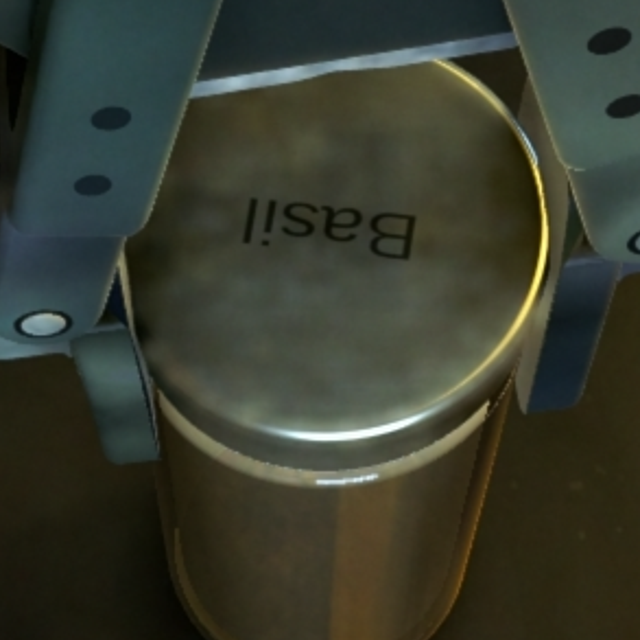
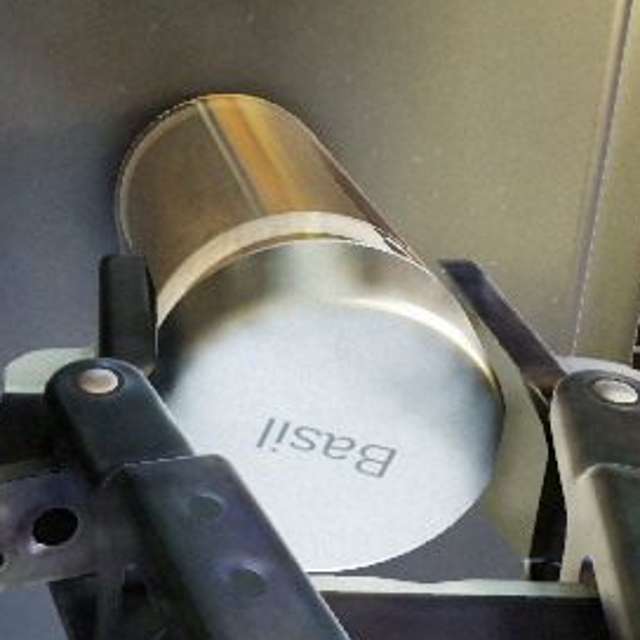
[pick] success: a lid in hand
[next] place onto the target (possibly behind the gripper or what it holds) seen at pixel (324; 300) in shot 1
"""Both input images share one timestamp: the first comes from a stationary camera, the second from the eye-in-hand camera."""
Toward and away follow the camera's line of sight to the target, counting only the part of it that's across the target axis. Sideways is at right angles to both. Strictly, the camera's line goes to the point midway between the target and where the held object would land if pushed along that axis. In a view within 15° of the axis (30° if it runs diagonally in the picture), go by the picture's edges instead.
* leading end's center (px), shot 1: (327, 277)
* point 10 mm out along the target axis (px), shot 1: (327, 252)
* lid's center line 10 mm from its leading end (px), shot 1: (328, 243)
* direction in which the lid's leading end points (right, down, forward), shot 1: [0.20, 0.20, 0.96]
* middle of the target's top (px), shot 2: (299, 366)
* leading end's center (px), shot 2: (307, 378)
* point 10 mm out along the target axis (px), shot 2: (315, 401)
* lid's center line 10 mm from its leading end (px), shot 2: (320, 427)
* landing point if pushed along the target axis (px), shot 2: (301, 364)
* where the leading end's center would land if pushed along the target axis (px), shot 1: (326, 297)

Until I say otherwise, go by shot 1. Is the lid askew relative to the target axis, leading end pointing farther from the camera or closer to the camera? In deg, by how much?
10 degrees farther

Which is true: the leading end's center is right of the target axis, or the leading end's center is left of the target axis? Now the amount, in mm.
0 mm

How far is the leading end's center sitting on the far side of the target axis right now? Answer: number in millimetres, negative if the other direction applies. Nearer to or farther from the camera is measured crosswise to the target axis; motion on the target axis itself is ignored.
0

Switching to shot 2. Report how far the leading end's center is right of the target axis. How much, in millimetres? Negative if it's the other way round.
0
